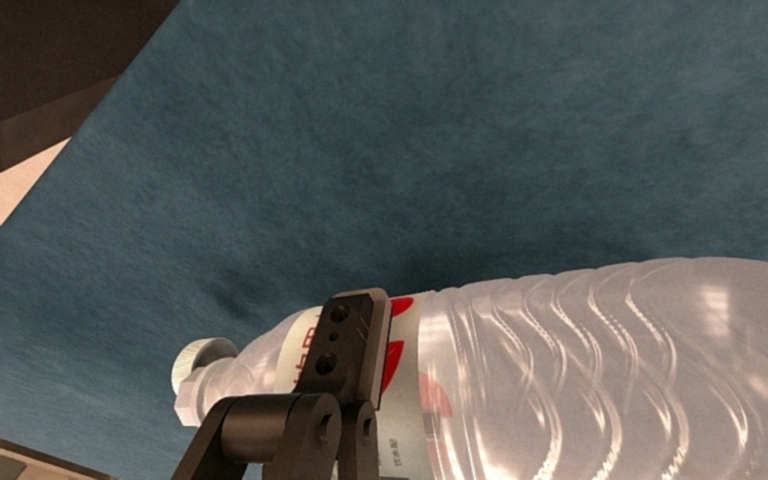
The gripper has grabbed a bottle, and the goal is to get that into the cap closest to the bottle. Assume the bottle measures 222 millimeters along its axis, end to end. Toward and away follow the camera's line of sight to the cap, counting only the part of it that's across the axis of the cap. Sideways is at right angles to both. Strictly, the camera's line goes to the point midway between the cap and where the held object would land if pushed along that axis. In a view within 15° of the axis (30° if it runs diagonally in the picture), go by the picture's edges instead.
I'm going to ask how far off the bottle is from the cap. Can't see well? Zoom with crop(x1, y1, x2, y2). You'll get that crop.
crop(70, 230, 320, 480)
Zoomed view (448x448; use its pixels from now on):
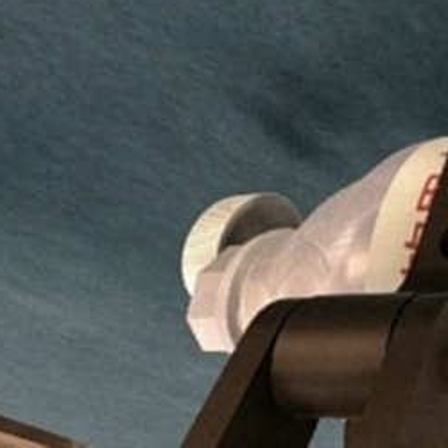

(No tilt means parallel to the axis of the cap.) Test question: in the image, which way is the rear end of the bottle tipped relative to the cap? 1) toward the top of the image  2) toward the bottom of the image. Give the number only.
1

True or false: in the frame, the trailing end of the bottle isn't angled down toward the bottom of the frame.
True

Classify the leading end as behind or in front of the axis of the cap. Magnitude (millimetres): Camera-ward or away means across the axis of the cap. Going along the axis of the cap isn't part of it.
in front, 10.2 mm

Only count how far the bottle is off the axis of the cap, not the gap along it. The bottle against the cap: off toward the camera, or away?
toward the camera

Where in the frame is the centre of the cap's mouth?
(264, 249)

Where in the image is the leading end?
(232, 297)

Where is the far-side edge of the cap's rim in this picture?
(299, 250)

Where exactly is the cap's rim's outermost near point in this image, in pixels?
(223, 249)

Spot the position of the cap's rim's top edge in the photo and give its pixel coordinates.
(272, 199)

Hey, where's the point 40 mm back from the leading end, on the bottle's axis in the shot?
(356, 292)

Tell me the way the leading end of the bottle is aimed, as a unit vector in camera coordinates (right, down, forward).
[-0.93, 0.18, 0.31]

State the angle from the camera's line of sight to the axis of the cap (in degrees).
44°

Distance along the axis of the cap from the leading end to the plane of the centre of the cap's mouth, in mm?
2.3 mm

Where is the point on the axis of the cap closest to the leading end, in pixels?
(270, 249)

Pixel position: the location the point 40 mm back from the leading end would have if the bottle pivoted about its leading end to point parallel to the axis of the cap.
(356, 297)

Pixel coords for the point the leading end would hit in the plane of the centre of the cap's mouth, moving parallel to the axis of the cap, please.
(225, 297)
